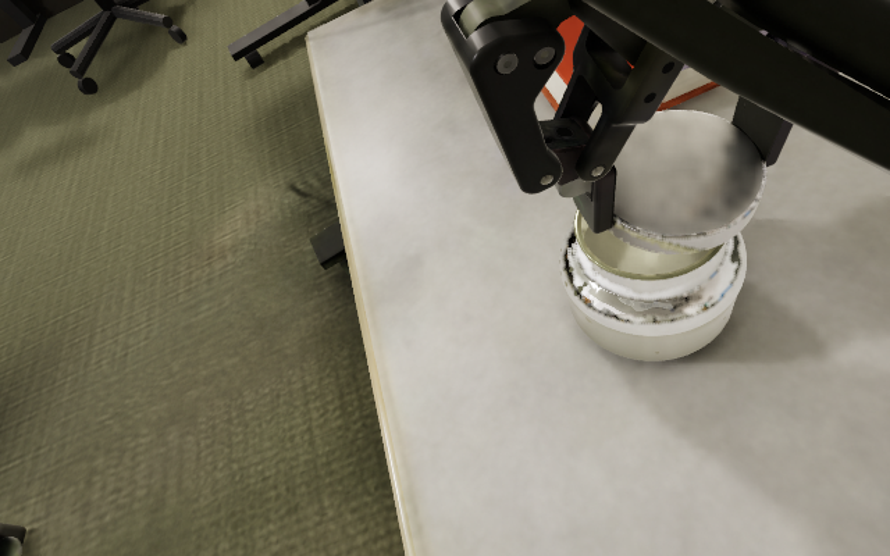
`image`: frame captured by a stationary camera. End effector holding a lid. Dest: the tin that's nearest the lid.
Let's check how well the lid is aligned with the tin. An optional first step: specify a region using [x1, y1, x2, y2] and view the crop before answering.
[430, 30, 800, 400]
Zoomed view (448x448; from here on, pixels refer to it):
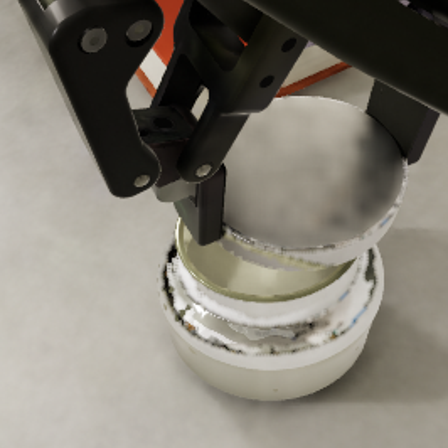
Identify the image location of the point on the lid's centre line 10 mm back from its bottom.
(295, 172)
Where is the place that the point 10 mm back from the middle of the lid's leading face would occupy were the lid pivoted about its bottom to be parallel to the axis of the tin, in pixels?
(293, 170)
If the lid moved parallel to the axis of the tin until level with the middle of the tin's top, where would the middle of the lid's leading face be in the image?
(290, 202)
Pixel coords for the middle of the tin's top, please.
(264, 226)
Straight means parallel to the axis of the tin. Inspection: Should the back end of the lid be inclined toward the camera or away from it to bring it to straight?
The back end should be inclined 5° away from the camera.
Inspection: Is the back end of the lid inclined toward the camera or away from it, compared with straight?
The back end is inclined 5° toward the camera.
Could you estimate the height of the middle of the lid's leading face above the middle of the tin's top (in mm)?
6.0
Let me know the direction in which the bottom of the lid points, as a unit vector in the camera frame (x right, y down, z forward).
[0.25, 0.45, 0.85]
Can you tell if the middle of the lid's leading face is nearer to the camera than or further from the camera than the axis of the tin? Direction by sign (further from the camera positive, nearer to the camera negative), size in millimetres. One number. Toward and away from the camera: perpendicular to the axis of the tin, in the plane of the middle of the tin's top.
10.7
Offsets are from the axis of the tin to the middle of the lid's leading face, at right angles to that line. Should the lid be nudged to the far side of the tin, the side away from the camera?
No
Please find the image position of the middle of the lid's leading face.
(291, 190)
